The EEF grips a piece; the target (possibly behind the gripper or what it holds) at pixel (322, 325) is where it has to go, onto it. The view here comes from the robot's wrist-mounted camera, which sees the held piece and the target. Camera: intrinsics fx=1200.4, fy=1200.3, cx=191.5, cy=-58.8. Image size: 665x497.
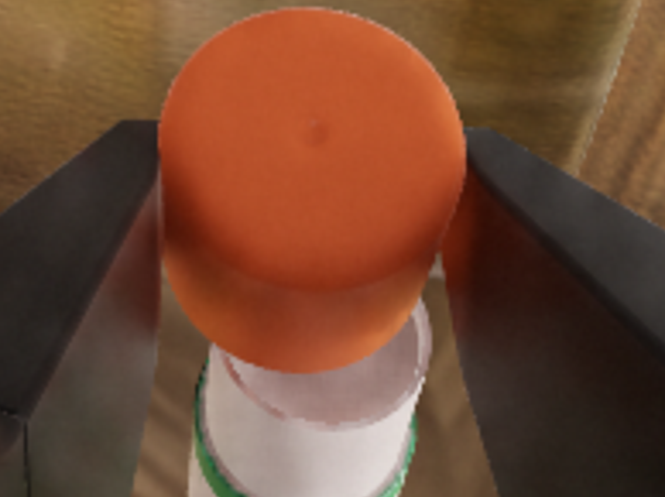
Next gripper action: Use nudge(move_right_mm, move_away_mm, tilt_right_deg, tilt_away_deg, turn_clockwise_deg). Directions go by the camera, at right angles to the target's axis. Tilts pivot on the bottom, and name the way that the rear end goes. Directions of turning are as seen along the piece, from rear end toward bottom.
nudge(4.3, 0.0, -1, 12, 0)
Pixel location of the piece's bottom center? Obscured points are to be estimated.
[294, 239]
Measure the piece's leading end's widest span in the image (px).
268
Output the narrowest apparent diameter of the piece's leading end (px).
250
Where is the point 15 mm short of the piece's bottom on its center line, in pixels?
[305, 173]
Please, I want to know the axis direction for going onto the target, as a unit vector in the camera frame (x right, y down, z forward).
[-0.03, 0.73, 0.68]
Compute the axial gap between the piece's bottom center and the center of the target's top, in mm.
14.6
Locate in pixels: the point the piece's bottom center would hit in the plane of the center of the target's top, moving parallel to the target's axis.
[282, 316]
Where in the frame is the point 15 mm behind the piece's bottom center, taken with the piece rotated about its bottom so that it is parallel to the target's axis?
[309, 144]
